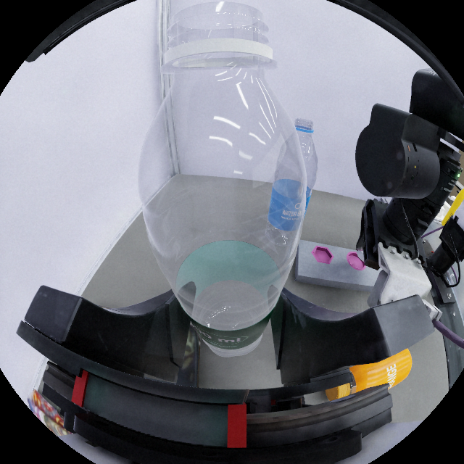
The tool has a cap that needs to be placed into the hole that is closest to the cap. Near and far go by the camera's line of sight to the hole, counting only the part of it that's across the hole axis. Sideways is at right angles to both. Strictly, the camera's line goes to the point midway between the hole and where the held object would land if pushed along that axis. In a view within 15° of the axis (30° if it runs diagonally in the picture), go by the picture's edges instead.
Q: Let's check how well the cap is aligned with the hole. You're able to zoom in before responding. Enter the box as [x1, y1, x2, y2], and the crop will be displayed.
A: [310, 200, 410, 300]
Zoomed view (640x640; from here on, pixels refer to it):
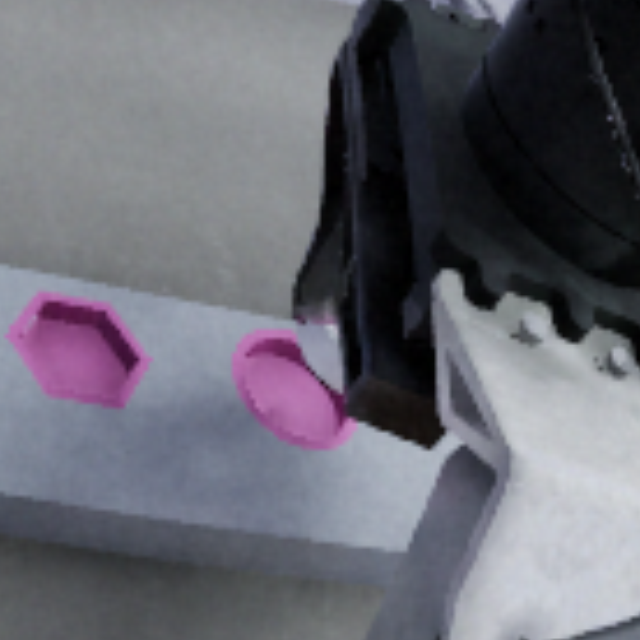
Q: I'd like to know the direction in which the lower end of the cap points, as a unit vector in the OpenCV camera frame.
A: [0.04, 0.68, 0.73]
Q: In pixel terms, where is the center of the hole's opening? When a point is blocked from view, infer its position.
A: [296, 387]
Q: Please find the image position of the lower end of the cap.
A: [346, 347]
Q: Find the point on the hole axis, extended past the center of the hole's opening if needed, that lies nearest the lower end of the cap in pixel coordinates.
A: [342, 320]
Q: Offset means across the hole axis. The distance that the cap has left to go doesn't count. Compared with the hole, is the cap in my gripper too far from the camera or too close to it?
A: It's too close to the camera.
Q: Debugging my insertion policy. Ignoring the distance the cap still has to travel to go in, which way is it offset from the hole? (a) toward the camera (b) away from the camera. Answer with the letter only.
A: a
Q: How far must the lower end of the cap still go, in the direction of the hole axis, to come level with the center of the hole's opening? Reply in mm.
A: 29 mm
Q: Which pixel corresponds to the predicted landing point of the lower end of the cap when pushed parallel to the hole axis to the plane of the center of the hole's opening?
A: [299, 413]
